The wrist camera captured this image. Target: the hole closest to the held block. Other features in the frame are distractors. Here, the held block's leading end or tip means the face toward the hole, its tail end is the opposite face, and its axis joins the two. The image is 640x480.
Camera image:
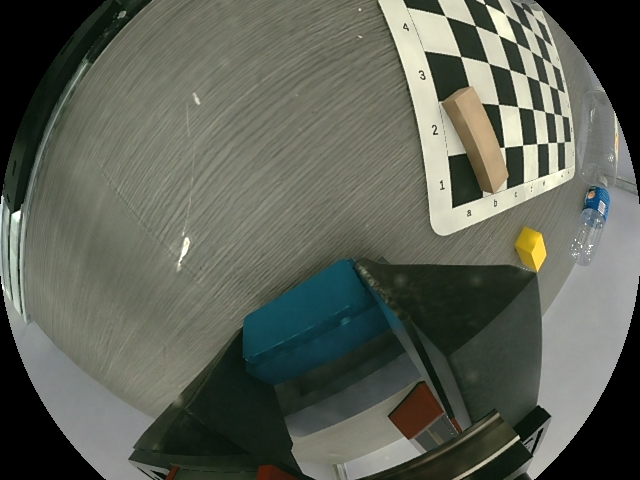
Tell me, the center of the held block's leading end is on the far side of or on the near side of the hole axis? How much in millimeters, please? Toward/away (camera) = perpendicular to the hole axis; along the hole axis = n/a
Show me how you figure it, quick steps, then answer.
Leading end at (322, 335), hole at (330, 352)
Gap along the axis ≈ 12.9 mm
Pushed straight in, it lands at (336, 346)
Its miss has a component of 1.2 px to the near side
Scale that way ≈ 1.34 px/mm
Offset = 1.2 / 1.34 = 0.9 mm
Answer: near side, 0.9 mm

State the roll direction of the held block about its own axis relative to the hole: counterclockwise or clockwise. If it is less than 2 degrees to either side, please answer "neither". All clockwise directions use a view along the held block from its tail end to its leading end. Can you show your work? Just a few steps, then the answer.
Across its leading end, its midline runs from (270, 360) to (379, 301)
Matched to the hole, that would run from (270, 361) to (378, 300)
So it's rolled about 1° clockwise
Answer: neither

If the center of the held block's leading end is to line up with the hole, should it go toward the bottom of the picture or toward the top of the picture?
down

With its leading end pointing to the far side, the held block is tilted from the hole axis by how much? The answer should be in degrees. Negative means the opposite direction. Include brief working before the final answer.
If it were straight, the held block would be seen about 49° from end-on
It's seen about 41° from end-on
Its tail end leans 49 - 41 = 8° to the near side, so its leading end points to the far side
Answer: 8

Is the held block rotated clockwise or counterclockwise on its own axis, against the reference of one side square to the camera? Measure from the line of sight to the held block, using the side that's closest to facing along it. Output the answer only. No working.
clockwise
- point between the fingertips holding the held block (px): (313, 318)
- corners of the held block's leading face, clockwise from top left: (268, 337), (366, 282), (394, 325), (273, 386)
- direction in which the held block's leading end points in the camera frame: [0.48, 0.72, 0.50]
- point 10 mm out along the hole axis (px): (318, 344)
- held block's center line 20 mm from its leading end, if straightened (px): (295, 312)
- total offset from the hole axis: 4.6 mm
